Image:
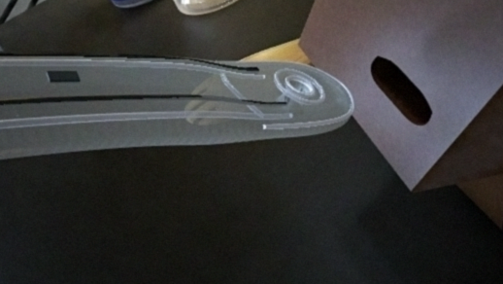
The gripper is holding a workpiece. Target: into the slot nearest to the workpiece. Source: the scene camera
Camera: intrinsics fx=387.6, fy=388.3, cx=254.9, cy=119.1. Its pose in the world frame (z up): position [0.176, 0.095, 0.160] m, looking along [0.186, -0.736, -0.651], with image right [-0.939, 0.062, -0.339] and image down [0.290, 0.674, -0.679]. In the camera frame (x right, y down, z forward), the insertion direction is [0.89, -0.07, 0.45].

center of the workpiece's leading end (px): [341, 91]
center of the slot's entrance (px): [398, 88]
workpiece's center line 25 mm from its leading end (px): [264, 96]
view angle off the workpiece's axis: 40°
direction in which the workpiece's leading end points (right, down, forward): [0.79, -0.08, 0.60]
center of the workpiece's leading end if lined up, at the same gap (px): [340, 91]
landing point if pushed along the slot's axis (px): [399, 89]
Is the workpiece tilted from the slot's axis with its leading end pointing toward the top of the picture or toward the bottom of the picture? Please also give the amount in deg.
1° up
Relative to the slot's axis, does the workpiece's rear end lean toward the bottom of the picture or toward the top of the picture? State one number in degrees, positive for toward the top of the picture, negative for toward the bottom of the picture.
-1
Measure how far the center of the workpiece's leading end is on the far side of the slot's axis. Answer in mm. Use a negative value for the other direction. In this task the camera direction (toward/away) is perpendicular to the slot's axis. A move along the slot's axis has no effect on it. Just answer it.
-0.3
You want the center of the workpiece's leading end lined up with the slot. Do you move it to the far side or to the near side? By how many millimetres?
0.3 mm to the far side
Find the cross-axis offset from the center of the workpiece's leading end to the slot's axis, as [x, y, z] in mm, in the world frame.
[0.1, -0.3, 0.0]
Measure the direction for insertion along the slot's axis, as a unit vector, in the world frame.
[-0.77, -0.32, -0.55]
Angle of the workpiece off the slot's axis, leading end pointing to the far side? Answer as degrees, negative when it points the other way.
10
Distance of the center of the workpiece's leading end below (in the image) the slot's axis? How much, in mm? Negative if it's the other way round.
0.1
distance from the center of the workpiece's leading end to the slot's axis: 0.3 mm
